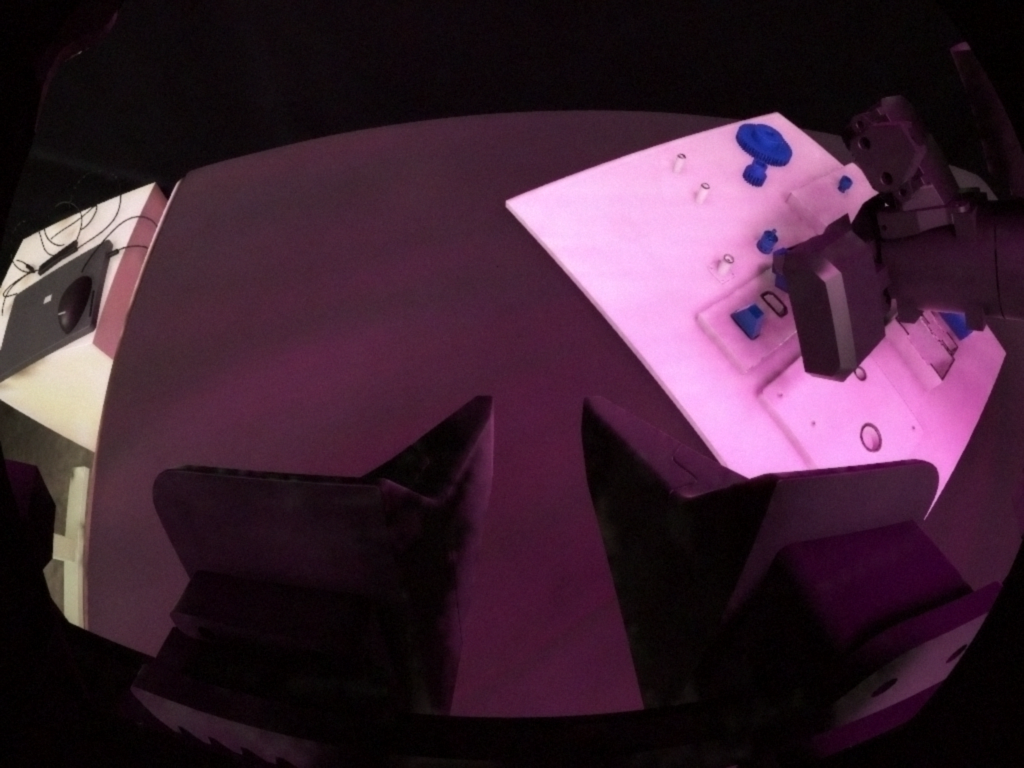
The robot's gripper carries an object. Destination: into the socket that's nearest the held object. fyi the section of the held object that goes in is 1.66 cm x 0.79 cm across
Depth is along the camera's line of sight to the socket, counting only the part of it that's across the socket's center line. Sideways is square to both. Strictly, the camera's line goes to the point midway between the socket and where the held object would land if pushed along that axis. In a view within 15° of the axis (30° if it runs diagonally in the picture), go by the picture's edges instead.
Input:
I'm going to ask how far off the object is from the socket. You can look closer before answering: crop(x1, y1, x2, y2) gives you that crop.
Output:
crop(730, 240, 830, 340)
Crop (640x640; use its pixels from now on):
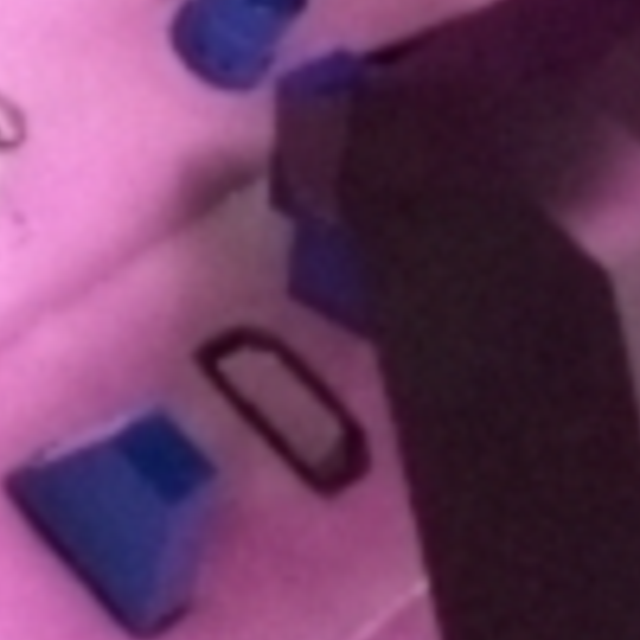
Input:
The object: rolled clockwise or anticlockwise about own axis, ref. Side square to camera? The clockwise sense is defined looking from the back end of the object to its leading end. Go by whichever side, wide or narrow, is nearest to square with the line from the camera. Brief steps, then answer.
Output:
Across its leading end, its midline runs from x=307, y=283 to x=421, y=348
Square to the camera, that would run from x=291, y=303 to x=436, y=327
So it's rolled about 35° clockwise
=> Clockwise
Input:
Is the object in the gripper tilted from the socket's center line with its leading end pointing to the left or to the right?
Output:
Right
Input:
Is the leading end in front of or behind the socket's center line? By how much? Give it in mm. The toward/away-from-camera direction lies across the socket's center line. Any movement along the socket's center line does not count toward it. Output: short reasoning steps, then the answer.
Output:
Leading end at x=363, y=315, socket at x=290, y=406
Gap along the axis ≈ 18.7 mm
Pushed straight in, it lands at x=289, y=411
Its miss has a component of 5.0 px toward the viewer
Scale that way ≈ 5.82 px/mm
Offset = 5.0 / 5.82 = 0.9 mm
=> In front, 0.9 mm
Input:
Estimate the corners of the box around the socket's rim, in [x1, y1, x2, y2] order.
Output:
[220, 343, 350, 479]
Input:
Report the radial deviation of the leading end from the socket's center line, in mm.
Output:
0.9 mm
